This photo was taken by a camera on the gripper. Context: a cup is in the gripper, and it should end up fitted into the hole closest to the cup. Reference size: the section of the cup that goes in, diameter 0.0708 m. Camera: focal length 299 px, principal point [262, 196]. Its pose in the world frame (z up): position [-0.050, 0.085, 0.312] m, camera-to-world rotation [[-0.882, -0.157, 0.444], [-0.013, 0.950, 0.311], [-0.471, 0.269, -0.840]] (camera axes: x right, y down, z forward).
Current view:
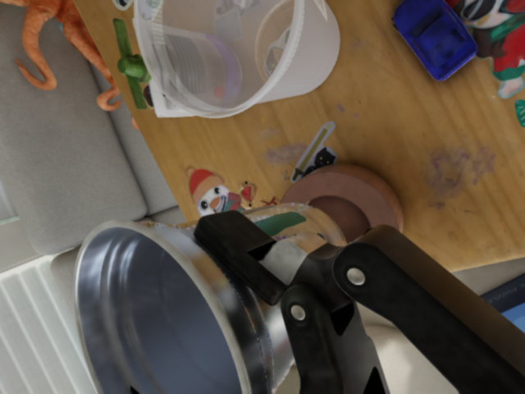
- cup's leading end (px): [302, 251]
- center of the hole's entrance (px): [331, 232]
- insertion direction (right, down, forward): [0.47, -0.27, 0.84]
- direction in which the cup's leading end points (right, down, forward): [0.57, -0.15, 0.81]
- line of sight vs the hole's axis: 27.3°
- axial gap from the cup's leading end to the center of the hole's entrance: 83 mm
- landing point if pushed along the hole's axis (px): [335, 212]
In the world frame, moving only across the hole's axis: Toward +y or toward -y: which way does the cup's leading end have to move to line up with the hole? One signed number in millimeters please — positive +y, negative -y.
20
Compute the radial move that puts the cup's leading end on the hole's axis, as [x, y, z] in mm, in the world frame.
[1.4, 19.9, 0.0]
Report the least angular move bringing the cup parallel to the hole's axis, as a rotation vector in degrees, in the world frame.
[-6, -7, 0]
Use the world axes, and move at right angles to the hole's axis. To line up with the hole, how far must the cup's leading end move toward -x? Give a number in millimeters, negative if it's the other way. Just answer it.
-1
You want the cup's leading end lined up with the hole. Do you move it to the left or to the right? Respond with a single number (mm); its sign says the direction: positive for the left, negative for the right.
2
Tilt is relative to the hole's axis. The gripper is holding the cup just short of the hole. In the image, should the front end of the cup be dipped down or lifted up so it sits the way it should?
up
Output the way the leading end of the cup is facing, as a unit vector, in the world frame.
[-0.11, 0.10, -0.99]
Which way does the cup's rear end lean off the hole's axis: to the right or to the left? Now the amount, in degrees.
6.5° left
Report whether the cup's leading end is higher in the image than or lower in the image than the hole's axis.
higher
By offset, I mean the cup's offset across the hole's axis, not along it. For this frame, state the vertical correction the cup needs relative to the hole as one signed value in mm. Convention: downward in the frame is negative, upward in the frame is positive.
-20 mm
